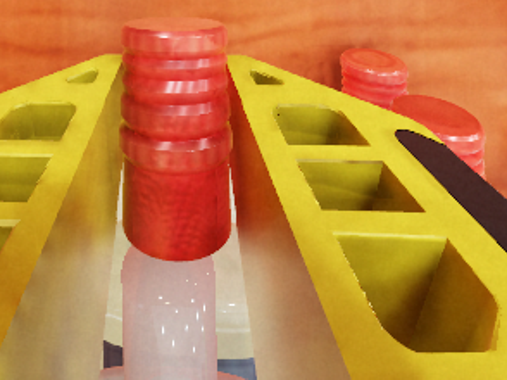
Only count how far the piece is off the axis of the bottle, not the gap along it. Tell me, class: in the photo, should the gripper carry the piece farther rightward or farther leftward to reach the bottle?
It should carry it farther leftward.

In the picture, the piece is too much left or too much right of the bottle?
Too much right

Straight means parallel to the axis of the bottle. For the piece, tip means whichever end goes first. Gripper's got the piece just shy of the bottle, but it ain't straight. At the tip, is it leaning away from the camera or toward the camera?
Toward

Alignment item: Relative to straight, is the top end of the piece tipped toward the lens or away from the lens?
The top end is tipped 12° away from the lens.

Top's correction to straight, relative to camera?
12° toward the camera.

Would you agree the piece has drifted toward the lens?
Yes

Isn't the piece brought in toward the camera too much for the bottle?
Yes
